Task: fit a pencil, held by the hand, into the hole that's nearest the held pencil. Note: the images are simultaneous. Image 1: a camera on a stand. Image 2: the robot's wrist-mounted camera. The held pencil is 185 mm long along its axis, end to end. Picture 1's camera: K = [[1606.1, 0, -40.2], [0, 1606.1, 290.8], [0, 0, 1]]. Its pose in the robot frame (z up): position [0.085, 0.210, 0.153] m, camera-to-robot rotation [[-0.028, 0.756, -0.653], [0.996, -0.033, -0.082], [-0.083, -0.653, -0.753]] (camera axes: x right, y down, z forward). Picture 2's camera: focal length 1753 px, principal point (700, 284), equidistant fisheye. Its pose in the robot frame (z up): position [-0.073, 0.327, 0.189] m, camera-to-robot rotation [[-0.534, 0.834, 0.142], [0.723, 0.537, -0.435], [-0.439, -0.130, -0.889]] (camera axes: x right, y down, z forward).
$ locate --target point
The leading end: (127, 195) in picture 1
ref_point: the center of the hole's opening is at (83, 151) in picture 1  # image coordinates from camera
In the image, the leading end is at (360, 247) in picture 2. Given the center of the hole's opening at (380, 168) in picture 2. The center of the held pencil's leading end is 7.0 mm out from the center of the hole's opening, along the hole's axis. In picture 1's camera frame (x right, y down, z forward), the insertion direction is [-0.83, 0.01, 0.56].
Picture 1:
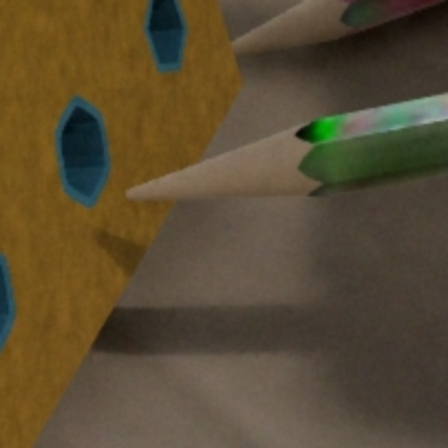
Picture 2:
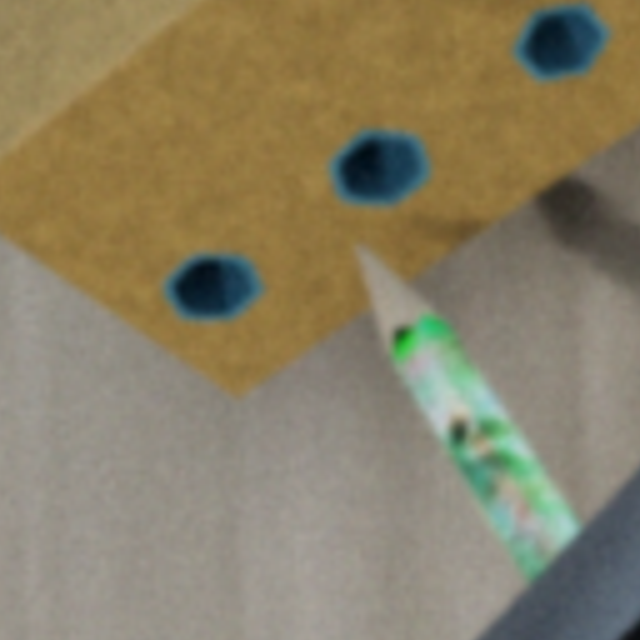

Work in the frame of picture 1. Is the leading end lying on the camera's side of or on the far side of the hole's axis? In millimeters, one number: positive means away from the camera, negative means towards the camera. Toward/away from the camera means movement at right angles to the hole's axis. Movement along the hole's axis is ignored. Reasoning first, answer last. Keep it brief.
Picture 1: leading end at (127, 195), hole at (83, 151)
Picture 2: leading end at (360, 247), hole at (380, 168)
Let g be the gap along the axis, d the offset away from picture 1's camera, and s the offset downward in picture 1
s ≈ 4.7 mm
In picture 1 it looks 4.2 mm out along the axis: 0.87 g + 0.49 d - 0.01 s = 4.2
In picture 2 it looks -4.3 mm across the axis (right is positive): 0.99 d - 0.11 s = -4.3
Solving: g = 7.0 mm, d = -3.8 mm
So: -3.8
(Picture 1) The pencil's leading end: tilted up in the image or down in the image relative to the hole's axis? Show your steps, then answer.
Leading end at (127, 195)
30 mm back along its center line: (430, 137)
If it were straight, that would be at (421, 179)
The difference has a component of 40.6 px up in the image
At about 10.86 px/mm, that's 40.6 / 10.86 = 3.7 mm
Its rear end leans asin(3.7 / 30) = 7° that way, so its leading end points down in the image
So: Down
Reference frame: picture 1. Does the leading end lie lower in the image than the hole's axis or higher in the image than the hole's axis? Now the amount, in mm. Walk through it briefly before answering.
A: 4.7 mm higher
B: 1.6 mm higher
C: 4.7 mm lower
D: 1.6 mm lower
Leading end at (127, 195), hole at (83, 151)
Gap along the axis ≈ 7.0 mm
Pushed straight in, it lands at (67, 198)
Its miss has a component of 45.4 px down in the image
Scale that way ≈ 9.59 px/mm
Offset = 45.4 / 9.59 = 4.7 mm
So: C
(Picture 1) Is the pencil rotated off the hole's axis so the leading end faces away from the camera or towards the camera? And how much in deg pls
11° towards
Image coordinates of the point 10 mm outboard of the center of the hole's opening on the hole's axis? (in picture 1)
(168, 145)
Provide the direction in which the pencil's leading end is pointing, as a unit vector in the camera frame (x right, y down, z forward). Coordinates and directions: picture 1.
[-0.91, 0.16, 0.39]
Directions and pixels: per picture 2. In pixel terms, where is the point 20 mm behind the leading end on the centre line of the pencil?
(425, 352)
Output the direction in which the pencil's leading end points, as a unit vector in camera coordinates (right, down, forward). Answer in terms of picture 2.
[-0.48, -0.56, 0.68]
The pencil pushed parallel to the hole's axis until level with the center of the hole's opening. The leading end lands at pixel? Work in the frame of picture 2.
(350, 205)
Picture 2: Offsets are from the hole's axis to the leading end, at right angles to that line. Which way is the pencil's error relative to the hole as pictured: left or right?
Left
